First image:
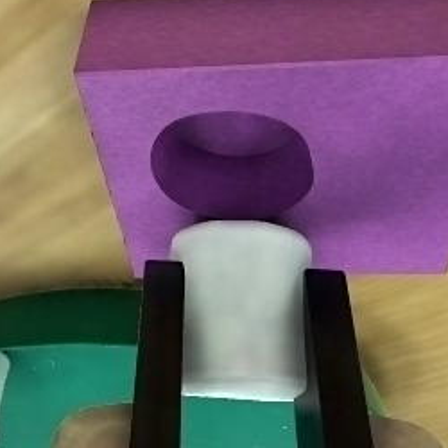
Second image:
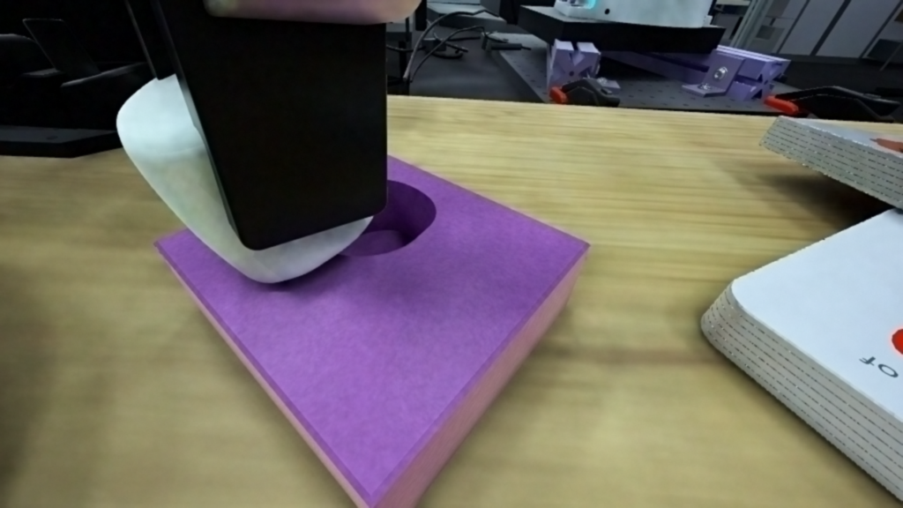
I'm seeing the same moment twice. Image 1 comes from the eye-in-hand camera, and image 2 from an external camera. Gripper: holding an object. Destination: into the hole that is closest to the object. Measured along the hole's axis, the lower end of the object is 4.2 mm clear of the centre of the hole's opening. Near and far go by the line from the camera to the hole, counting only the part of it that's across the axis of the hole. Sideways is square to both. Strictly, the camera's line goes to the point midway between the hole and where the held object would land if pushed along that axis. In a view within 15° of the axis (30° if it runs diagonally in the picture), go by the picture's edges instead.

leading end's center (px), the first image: (241, 237)
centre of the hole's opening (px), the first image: (230, 170)
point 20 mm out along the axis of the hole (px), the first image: (229, 263)
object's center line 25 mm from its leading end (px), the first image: (238, 371)
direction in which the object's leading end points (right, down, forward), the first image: [0.05, -0.89, 0.46]
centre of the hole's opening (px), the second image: (371, 211)
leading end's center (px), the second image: (311, 227)
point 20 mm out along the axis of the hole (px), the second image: (359, 128)
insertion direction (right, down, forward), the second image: [-0.04, 0.76, 0.65]
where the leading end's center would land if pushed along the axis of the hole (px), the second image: (316, 244)
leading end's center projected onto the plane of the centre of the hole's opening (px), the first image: (241, 220)

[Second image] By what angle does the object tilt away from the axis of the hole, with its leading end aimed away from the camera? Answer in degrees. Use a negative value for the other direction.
6.5

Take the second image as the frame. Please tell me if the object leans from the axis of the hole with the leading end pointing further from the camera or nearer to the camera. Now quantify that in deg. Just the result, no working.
further, 6.5°

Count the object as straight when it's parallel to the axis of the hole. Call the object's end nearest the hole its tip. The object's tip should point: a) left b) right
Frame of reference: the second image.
a

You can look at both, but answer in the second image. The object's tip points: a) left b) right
b

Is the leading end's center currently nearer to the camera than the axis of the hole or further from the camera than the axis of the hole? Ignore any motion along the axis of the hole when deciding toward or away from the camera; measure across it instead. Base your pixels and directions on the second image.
nearer

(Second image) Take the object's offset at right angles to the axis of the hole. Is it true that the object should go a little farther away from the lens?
Yes

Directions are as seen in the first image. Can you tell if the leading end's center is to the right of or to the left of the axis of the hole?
right
